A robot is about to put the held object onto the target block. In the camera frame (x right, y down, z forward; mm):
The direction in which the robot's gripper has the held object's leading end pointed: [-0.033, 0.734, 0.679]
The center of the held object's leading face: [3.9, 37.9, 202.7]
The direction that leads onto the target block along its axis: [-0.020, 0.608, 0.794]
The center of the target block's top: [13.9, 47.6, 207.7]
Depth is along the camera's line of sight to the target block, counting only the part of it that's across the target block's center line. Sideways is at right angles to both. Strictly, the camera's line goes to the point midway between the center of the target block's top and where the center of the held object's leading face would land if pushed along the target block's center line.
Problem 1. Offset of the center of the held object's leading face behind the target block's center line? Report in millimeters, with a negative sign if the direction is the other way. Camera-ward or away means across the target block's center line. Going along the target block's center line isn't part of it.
+3.2
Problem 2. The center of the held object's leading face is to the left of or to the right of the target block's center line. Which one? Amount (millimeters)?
10.8 mm left
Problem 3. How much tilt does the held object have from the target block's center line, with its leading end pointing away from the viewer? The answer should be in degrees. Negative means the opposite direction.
-10
